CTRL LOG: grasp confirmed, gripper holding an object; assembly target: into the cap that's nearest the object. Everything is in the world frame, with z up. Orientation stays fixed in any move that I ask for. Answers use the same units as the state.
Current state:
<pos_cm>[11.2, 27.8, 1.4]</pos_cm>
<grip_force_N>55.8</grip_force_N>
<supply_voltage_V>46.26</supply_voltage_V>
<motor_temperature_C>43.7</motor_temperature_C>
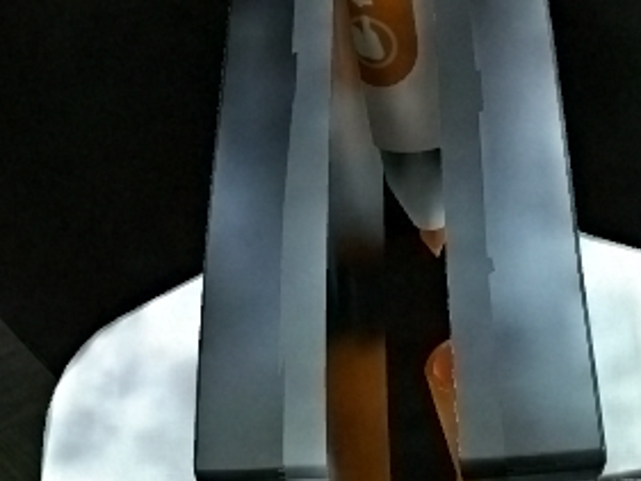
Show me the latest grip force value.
55.8 N
